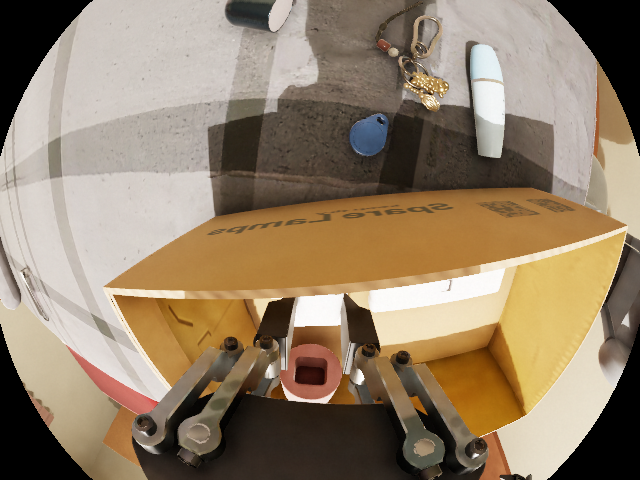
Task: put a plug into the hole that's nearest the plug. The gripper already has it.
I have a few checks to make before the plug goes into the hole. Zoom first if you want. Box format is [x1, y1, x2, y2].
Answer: [240, 250, 380, 390]
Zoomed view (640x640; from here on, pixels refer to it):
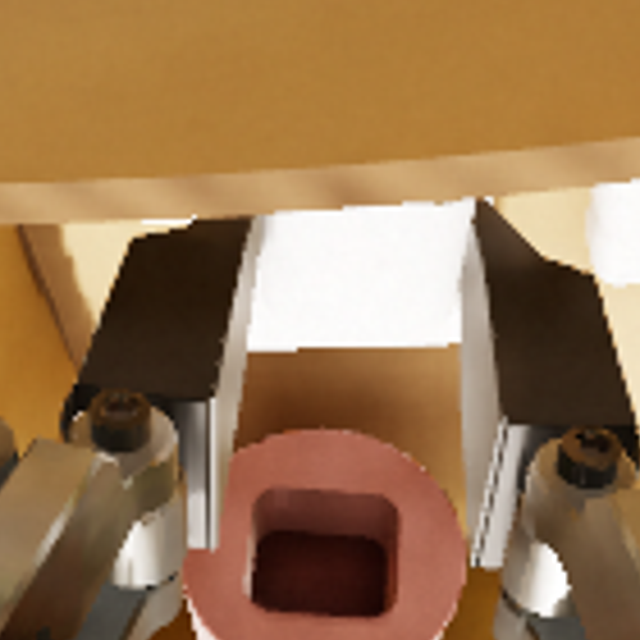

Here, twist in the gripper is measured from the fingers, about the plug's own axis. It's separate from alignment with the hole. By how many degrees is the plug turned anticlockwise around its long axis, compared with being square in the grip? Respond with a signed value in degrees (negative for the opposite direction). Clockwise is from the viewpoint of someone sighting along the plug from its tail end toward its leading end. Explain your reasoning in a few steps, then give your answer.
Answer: Across its leading end, its midline runs from (268,263) to (449,275)
Square in the fingers, that would run from (269,262) to (449,276)
So it's rolled about 1° anticlockwise
=> 1

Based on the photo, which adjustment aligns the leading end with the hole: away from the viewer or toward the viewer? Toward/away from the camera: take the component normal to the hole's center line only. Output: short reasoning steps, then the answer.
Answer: Leading end at (359,270), hole at (323,551)
Gap along the axis ≈ 70.0 mm
Pushed straight in, it lands at (334,461)
Its miss has a component of 90.7 px away from the viewer
Scale that way ≈ 4.61 px/mm
Offset = 90.7 / 4.61 = 19.7 mm
=> toward

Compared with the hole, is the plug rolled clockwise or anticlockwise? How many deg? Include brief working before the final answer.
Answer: Across its leading end, its midline runs from (268,263) to (449,275)
Matched to the hole, that would run from (268,262) to (449,276)
So it's rolled about 1° anticlockwise
=> 1° anticlockwise
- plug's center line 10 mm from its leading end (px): (363,224)
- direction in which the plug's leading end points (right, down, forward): [-0.07, 0.84, 0.54]
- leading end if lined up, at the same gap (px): (346,388)
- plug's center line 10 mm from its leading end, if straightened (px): (364,229)
